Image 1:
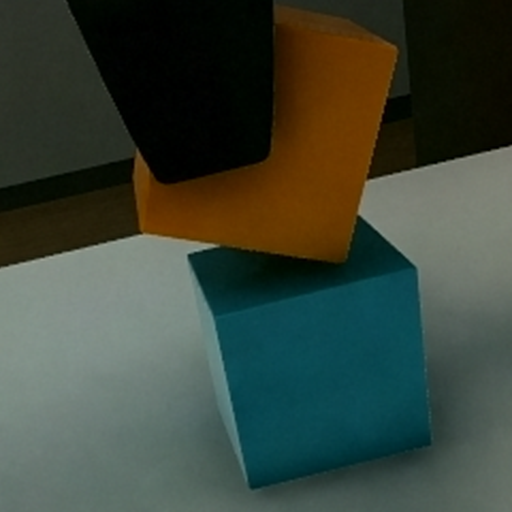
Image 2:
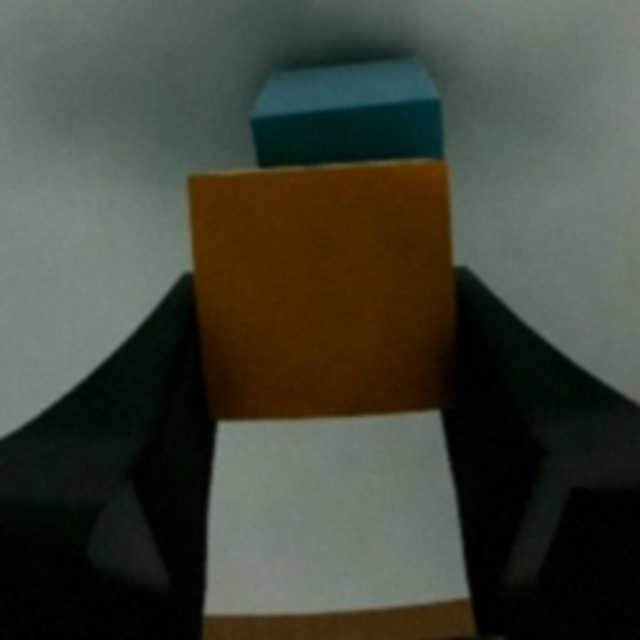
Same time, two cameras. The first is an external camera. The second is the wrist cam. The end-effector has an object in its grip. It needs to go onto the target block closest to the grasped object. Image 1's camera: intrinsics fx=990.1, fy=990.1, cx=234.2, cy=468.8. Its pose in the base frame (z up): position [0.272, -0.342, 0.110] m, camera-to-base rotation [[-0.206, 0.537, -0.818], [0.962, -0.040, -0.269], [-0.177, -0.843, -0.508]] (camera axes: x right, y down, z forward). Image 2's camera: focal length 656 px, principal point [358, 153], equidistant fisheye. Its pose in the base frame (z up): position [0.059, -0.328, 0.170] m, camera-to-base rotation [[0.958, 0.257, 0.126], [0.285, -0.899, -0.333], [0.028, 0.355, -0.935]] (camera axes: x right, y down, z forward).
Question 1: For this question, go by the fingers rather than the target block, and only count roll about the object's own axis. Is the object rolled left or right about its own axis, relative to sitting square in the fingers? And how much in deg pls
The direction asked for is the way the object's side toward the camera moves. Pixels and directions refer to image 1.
3° right
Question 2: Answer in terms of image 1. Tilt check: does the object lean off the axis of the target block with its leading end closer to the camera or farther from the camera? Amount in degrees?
1° closer
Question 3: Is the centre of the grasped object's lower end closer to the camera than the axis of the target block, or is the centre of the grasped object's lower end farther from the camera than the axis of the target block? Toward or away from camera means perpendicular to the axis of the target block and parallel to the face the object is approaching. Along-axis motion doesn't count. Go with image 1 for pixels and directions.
farther
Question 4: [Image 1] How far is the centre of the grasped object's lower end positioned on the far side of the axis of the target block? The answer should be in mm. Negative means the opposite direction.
5
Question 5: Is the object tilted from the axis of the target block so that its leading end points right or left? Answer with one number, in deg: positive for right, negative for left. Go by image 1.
-21
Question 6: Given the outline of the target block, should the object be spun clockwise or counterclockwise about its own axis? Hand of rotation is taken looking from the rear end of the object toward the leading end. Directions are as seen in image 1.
counterclockwise
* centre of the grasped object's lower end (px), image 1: [232, 219]
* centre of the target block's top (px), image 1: [292, 258]
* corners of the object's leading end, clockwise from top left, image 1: [132, 178], [307, 206], [345, 265], [139, 234]
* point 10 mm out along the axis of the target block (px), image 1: [285, 211]
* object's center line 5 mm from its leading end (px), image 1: [236, 195]
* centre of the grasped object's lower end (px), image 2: [328, 258]
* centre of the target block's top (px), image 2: [354, 196]
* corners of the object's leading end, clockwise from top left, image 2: [229, 169], [417, 159], [426, 343], [242, 353]
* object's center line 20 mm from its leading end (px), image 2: [326, 275]
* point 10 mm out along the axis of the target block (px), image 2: [356, 216]
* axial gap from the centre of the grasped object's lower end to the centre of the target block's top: 9 mm
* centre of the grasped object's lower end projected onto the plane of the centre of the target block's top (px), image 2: [329, 239]
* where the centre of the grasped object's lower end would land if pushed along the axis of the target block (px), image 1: [239, 259]
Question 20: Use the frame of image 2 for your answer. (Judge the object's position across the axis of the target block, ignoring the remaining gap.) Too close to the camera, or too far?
Too far.
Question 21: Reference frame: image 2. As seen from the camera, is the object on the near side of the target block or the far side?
far
